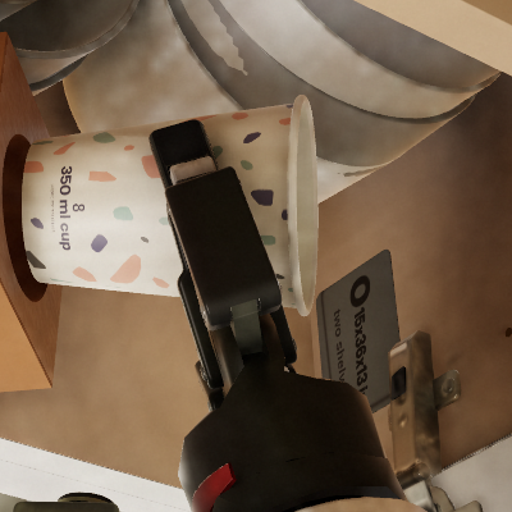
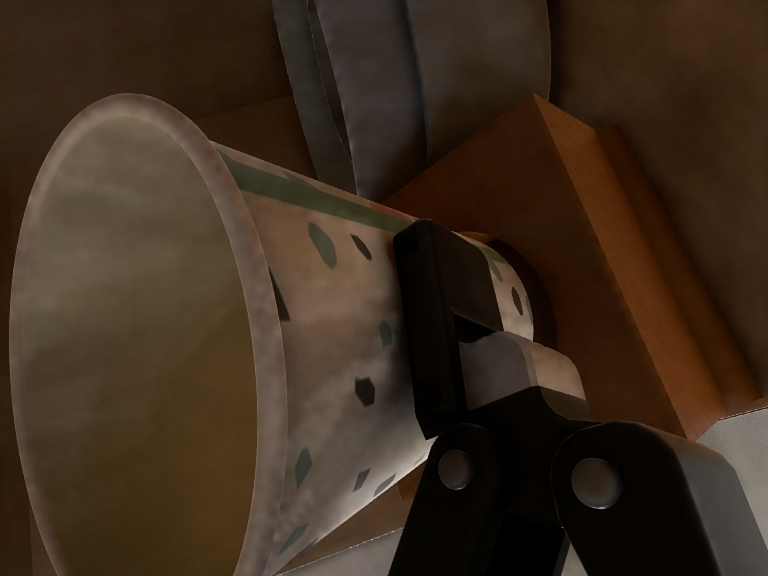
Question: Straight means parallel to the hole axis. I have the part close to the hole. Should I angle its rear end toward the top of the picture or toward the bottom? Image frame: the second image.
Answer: Top
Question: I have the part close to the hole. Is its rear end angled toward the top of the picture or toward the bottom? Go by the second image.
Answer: Bottom
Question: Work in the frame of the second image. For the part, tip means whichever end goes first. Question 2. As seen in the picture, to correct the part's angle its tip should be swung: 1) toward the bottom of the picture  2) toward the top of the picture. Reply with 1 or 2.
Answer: 1
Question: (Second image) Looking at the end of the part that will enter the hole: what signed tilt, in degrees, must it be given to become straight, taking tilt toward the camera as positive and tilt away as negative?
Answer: 5°
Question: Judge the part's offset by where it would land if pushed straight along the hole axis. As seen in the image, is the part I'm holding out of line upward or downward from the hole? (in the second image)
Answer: upward
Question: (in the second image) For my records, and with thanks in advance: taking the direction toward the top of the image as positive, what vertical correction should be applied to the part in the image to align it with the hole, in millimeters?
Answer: -3.5 mm
